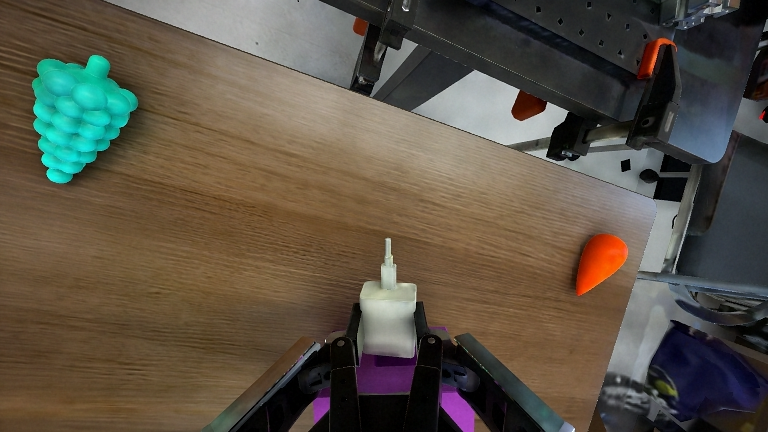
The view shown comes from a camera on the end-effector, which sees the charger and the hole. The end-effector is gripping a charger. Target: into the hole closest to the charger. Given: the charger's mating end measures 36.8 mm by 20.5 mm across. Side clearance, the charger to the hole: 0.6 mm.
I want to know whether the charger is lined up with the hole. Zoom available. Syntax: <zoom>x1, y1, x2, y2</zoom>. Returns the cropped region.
<zoom>270, 190, 490, 410</zoom>
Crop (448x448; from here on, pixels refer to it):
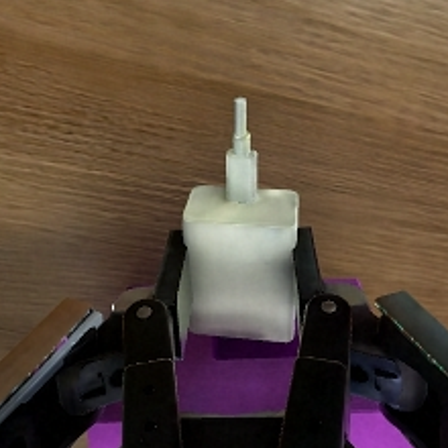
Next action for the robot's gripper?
Swing the charger's rear end 13° further from the camera, pivoting on its leading end. Roll it 10° anticlockwise, as seen from its rear end. Shift the charger 6.9 mm to the right and 1.7 mm further from the camera. Then guide it straight in.
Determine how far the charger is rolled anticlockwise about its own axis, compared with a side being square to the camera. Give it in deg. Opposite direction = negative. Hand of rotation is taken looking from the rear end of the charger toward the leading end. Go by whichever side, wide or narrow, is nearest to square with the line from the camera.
-8
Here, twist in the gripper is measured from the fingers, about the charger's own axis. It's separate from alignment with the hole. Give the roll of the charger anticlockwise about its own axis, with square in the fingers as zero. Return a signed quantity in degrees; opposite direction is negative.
-6
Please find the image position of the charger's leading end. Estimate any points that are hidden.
(244, 334)
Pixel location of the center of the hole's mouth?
(263, 338)
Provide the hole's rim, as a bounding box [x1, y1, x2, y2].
[210, 319, 319, 360]
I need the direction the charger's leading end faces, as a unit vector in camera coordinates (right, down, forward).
[0.02, 0.93, 0.36]
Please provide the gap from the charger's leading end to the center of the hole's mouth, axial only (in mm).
2.7 mm
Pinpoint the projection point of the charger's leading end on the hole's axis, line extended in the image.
(262, 331)
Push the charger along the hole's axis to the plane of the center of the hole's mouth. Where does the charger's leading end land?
(244, 341)
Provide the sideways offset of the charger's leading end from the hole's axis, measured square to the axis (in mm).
7.1 mm
